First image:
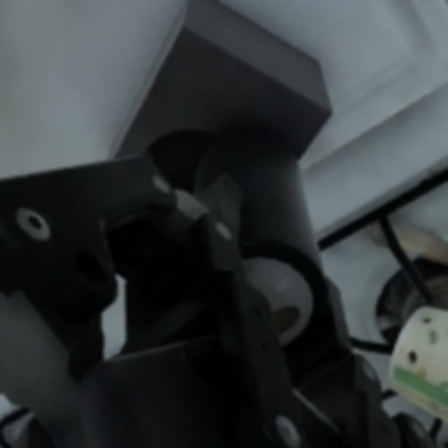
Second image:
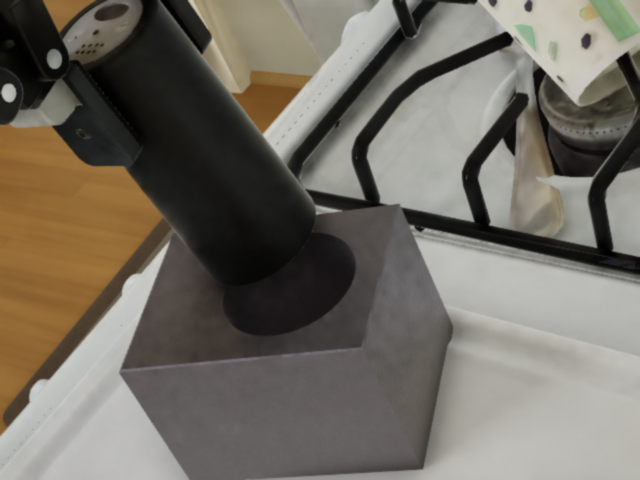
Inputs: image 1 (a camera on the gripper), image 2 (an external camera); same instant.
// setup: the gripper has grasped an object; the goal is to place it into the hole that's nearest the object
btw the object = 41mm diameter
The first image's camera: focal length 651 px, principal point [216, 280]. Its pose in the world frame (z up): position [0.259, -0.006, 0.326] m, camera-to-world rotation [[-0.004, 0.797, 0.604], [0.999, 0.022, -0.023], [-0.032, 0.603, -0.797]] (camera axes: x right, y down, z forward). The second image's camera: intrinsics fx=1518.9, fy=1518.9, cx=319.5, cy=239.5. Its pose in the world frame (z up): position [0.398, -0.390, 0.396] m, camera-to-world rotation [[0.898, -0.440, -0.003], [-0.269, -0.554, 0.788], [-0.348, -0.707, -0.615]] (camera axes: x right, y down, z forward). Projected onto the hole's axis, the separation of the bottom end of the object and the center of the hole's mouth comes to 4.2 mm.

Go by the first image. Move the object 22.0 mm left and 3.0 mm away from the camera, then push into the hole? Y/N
No. Swing the object's back end 8 degrees away from the camera, pivoting on its leading end. Then make that move, and slide it straight in.
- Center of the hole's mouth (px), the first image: [192, 182]
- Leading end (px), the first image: [248, 183]
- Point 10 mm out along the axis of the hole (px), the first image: [190, 194]
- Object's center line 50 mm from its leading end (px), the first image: [250, 238]
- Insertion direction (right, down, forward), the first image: [0.03, -0.60, 0.80]
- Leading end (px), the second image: [260, 236]
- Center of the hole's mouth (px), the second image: [288, 282]
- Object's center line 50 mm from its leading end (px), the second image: [177, 131]
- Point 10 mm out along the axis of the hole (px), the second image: [276, 260]
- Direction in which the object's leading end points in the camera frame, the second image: [0.48, 0.64, 0.61]
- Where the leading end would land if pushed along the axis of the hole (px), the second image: [265, 246]
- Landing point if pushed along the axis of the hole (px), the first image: [248, 178]

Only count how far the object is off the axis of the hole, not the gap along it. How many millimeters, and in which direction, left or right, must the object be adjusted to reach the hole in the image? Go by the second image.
1.0 mm, right

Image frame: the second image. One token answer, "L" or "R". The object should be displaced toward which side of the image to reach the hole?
R
